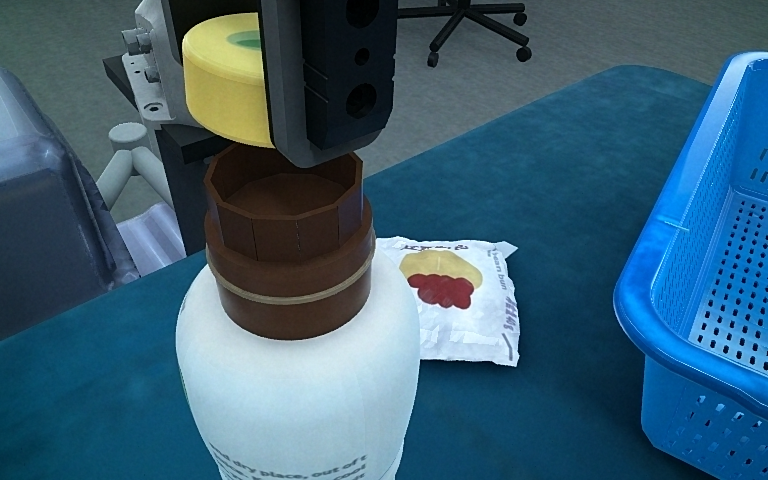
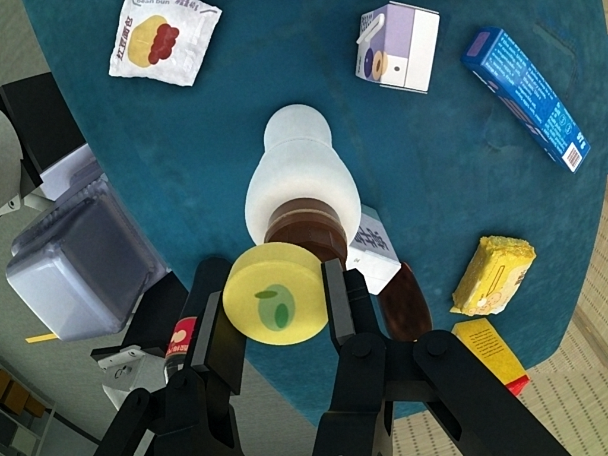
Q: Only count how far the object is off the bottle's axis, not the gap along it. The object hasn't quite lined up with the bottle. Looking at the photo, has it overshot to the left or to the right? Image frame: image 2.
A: It has overshot to the left.

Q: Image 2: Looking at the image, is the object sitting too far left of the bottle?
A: Yes

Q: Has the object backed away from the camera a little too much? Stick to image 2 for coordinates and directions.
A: No

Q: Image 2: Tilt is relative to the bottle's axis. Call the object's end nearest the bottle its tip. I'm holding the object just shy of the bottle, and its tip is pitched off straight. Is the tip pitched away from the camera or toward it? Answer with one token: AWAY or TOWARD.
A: AWAY

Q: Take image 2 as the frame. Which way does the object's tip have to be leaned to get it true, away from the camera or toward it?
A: Toward

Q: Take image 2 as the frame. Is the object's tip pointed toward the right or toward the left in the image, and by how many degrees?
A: Toward the right, 3°
